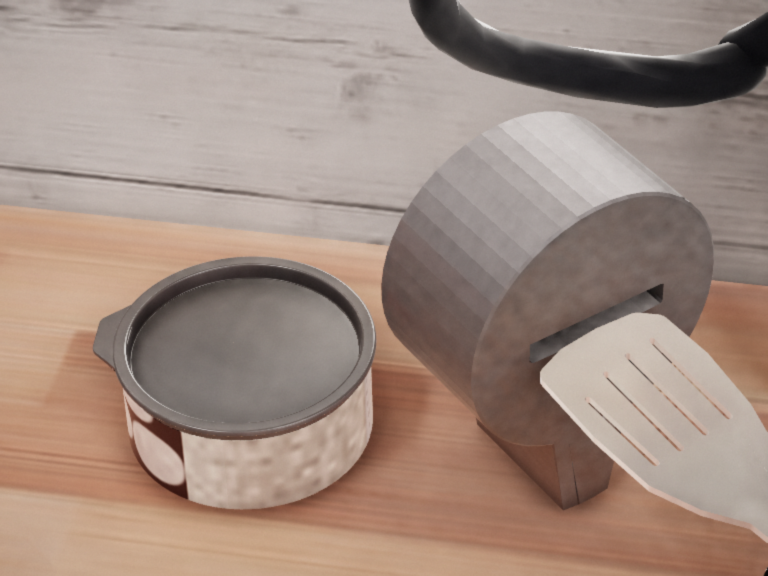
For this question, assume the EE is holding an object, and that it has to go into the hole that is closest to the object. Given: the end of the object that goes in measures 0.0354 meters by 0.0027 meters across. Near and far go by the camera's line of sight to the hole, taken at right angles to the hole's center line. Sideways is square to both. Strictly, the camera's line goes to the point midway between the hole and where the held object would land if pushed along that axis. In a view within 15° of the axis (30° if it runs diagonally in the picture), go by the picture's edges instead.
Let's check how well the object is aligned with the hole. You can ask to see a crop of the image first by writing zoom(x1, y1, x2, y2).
zoom(318, 126, 768, 576)
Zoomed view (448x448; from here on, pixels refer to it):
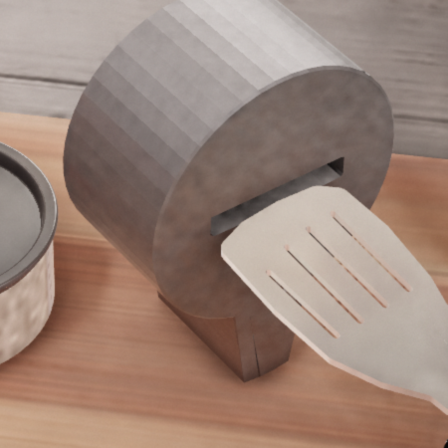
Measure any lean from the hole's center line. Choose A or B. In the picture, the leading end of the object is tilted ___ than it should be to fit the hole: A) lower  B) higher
B
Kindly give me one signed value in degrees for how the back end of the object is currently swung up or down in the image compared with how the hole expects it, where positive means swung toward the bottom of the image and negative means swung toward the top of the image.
+2°
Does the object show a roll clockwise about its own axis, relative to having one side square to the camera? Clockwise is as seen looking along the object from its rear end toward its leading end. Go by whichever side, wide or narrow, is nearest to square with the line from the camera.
yes
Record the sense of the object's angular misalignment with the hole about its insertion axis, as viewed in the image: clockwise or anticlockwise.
anticlockwise
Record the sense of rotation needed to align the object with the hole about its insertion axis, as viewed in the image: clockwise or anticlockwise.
clockwise
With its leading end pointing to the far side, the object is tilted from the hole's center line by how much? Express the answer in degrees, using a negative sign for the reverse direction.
-3
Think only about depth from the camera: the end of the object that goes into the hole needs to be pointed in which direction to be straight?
Away from the camera
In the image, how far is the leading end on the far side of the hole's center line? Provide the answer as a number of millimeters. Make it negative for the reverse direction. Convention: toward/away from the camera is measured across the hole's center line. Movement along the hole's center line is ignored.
-6.3
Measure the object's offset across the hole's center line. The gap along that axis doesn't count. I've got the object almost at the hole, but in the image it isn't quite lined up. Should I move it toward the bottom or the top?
top
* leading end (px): (268, 208)
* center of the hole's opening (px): (278, 196)
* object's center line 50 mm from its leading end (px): (406, 342)
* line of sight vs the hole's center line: 55 deg
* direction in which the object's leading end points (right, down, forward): [-0.55, -0.58, 0.60]
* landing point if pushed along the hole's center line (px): (256, 197)
